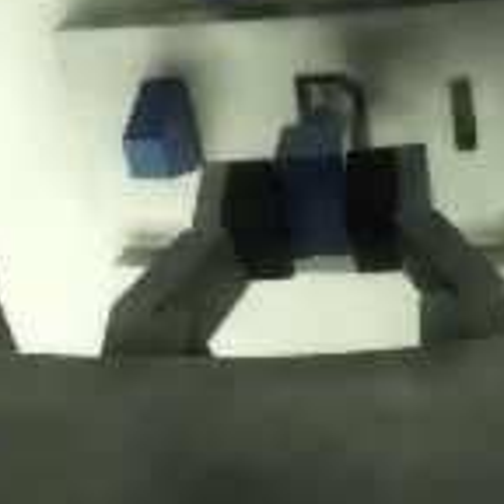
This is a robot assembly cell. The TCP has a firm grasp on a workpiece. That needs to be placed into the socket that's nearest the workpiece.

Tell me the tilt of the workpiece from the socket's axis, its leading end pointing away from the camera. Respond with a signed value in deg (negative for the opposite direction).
+5
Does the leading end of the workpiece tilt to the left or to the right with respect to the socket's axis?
left
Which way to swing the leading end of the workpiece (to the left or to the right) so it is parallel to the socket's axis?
right
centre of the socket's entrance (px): (334, 121)
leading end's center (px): (327, 145)
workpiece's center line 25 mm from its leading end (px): (316, 208)
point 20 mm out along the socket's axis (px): (314, 169)
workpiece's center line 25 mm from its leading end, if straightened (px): (299, 213)
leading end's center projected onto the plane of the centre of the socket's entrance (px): (337, 120)
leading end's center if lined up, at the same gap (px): (324, 145)
